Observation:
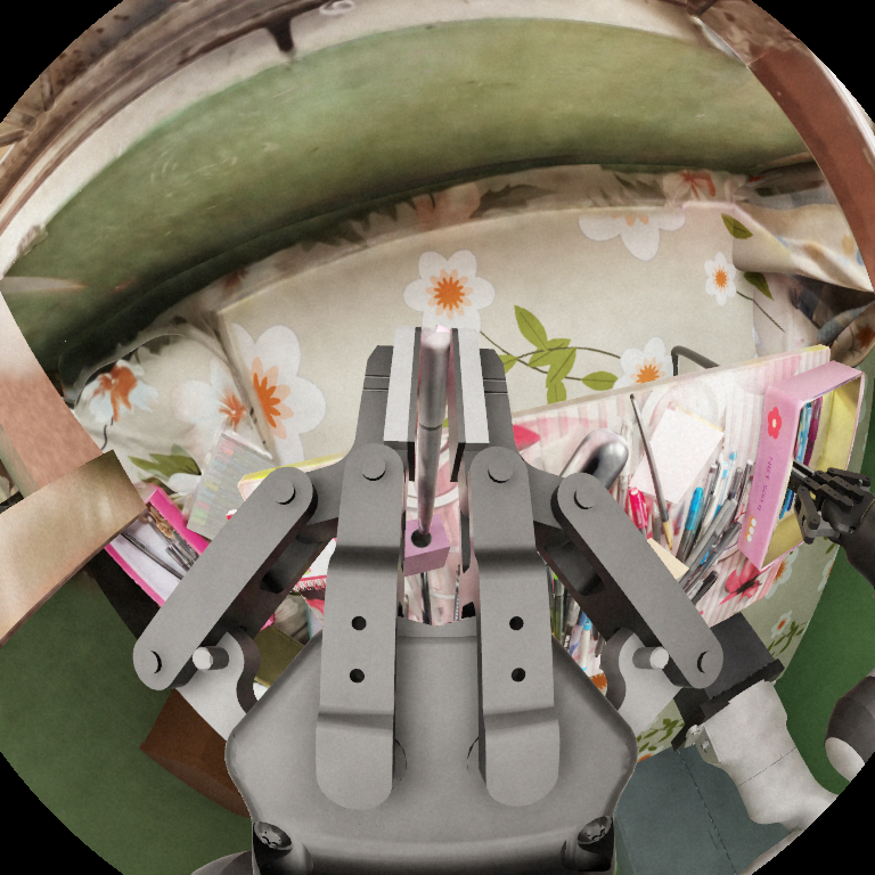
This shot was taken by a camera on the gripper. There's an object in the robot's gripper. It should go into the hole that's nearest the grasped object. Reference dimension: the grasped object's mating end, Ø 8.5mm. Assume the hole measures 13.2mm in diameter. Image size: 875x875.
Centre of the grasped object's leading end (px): [424, 530]
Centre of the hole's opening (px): [421, 538]
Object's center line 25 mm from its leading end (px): [425, 516]
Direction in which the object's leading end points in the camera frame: [-0.05, 0.55, 0.83]
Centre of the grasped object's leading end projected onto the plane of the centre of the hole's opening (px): [423, 537]
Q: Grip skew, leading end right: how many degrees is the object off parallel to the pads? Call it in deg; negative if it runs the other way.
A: 0
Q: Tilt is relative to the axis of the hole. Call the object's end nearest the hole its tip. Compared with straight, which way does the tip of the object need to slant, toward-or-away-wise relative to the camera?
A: Toward the camera
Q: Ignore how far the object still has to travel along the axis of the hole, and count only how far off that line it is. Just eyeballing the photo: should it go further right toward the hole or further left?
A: It should go further left.
